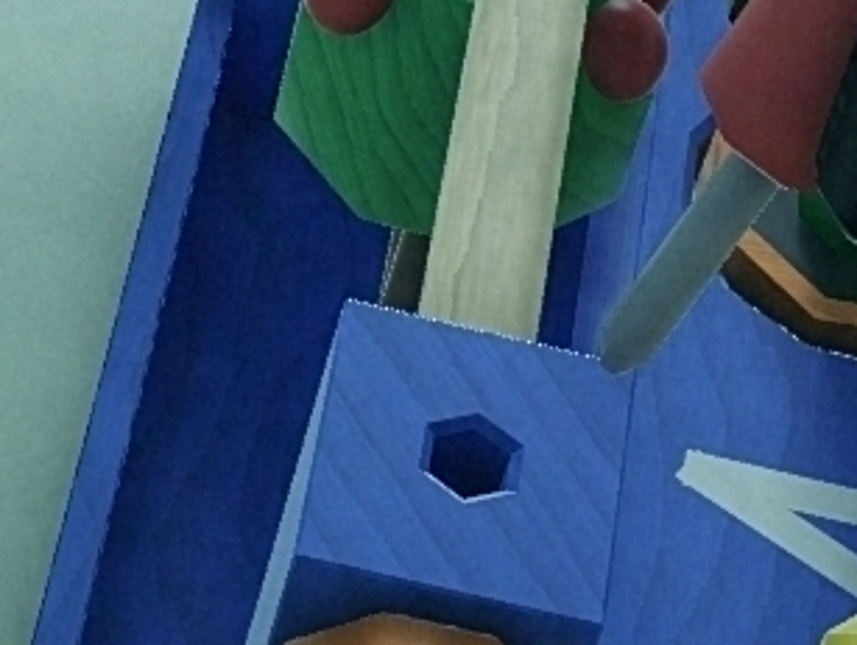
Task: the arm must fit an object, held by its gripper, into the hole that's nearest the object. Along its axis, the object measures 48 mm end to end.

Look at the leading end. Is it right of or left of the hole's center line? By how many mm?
right, 6.9 mm
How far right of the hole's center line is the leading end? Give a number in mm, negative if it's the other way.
+6.9
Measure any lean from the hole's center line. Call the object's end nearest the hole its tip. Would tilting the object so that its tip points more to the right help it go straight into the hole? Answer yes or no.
yes
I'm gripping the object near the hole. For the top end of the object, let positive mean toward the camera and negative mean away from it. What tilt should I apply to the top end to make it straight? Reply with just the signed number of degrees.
9
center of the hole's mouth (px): (471, 456)
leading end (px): (610, 364)
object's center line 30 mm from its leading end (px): (830, 66)
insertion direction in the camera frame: [-0.23, 0.66, 0.71]
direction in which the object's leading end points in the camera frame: [-0.47, 0.67, 0.58]
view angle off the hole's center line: 39 deg
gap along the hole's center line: 13.0 mm
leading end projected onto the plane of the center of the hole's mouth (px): (567, 478)
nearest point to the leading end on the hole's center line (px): (510, 342)
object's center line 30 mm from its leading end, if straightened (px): (721, 68)
